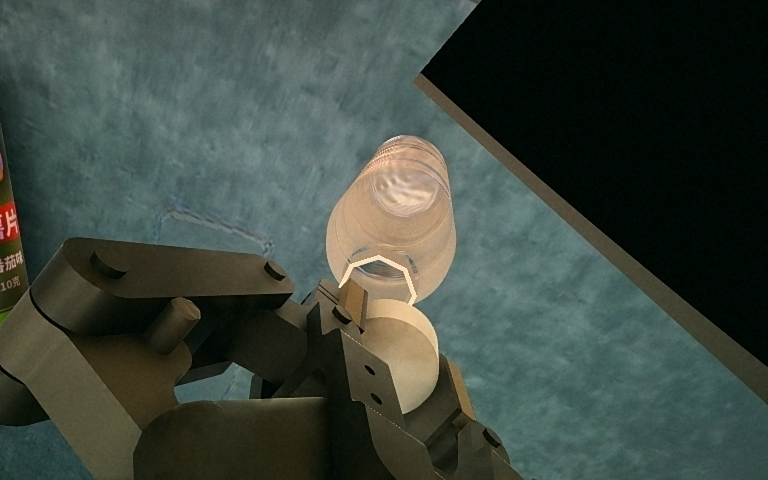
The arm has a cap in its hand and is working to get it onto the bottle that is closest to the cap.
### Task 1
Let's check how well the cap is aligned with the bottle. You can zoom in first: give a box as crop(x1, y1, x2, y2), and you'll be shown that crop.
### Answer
crop(320, 230, 530, 440)
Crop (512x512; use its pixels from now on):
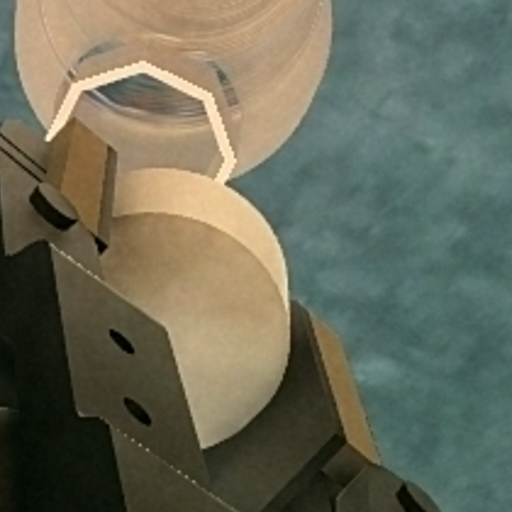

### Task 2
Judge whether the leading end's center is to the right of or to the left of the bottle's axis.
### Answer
Right

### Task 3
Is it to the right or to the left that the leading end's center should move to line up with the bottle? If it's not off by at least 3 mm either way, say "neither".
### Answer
Left

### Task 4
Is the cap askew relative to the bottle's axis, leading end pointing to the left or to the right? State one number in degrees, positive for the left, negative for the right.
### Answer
1

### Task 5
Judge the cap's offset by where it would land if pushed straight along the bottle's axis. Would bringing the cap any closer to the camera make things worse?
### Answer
No

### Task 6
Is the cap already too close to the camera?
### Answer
No

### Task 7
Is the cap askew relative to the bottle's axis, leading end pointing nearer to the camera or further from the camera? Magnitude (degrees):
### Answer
1° nearer

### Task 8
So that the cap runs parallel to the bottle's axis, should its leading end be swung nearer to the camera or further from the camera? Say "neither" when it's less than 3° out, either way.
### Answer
neither

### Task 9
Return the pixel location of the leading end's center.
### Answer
(162, 284)

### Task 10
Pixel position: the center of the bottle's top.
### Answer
(138, 154)

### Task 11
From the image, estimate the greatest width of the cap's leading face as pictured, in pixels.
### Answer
250

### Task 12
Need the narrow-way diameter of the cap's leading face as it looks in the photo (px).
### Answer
226

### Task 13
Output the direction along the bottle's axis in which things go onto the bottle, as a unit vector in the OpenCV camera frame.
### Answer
[0.08, -0.26, 0.96]

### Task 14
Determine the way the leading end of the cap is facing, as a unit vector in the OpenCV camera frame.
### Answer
[0.07, -0.28, 0.96]

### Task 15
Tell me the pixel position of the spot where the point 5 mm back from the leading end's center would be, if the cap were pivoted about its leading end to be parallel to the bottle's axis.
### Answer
(158, 303)

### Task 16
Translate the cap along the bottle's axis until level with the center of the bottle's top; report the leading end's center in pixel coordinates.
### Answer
(170, 237)

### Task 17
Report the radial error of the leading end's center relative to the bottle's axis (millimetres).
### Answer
12.2
